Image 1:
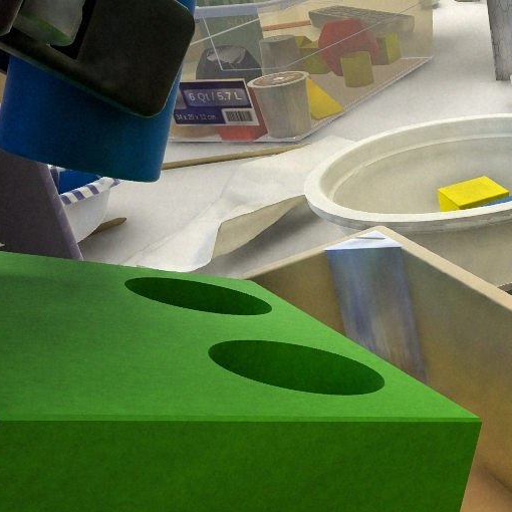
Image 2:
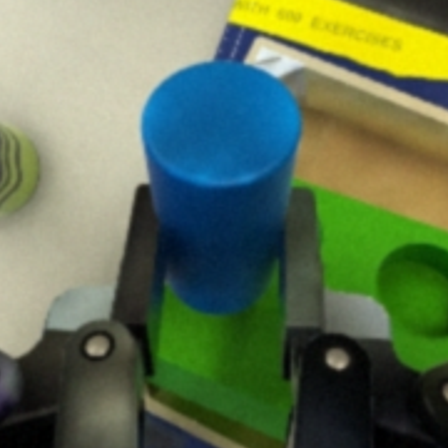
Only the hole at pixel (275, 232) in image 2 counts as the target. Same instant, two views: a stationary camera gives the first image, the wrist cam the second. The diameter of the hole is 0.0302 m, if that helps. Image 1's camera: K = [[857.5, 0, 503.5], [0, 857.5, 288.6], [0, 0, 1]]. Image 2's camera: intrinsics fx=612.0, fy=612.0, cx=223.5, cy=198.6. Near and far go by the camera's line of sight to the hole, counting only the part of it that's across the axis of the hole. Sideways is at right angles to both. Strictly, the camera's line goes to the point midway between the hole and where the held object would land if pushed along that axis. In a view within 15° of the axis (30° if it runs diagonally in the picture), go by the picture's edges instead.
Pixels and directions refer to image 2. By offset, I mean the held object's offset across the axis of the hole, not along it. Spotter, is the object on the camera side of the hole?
Yes
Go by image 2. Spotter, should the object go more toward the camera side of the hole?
No
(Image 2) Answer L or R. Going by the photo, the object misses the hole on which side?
L
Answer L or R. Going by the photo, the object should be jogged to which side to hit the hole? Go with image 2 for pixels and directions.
R
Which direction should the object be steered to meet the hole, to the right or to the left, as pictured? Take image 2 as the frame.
It should be steered to the right.
